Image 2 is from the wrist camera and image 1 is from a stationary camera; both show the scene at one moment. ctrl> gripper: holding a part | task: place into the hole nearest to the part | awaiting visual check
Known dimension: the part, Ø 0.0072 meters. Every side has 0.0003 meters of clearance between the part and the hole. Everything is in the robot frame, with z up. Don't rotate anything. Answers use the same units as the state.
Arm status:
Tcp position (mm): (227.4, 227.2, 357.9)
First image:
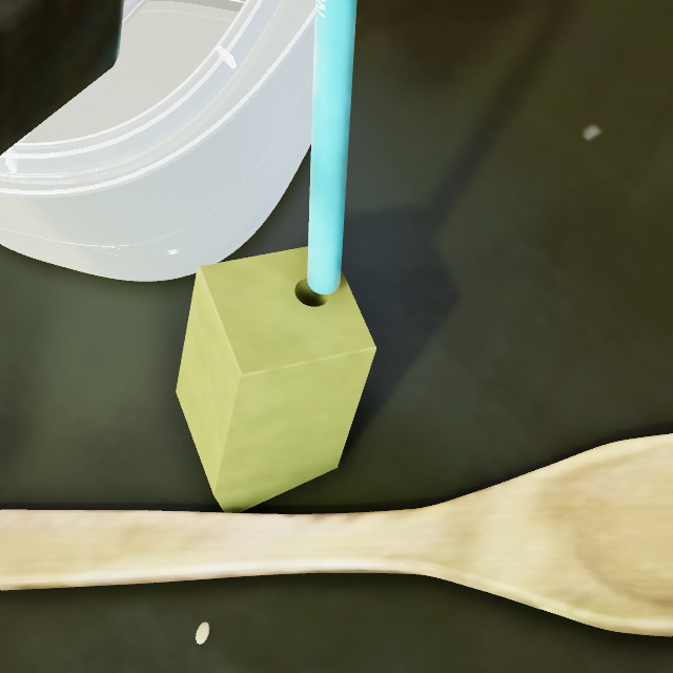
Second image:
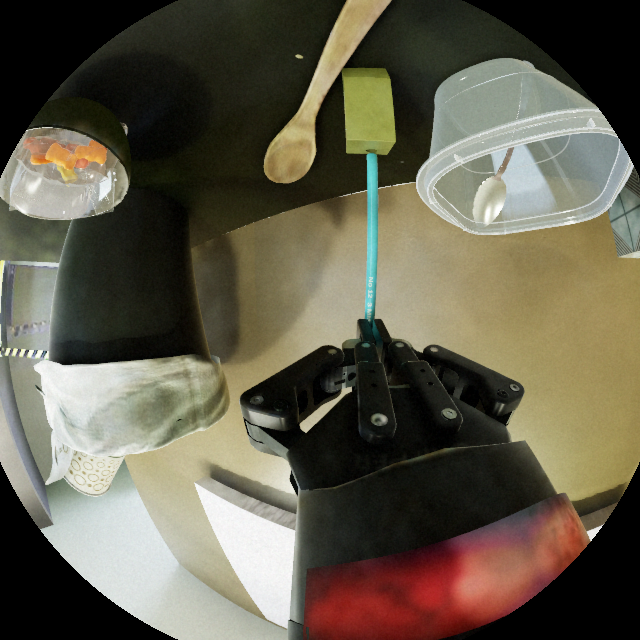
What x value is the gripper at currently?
227.4 mm
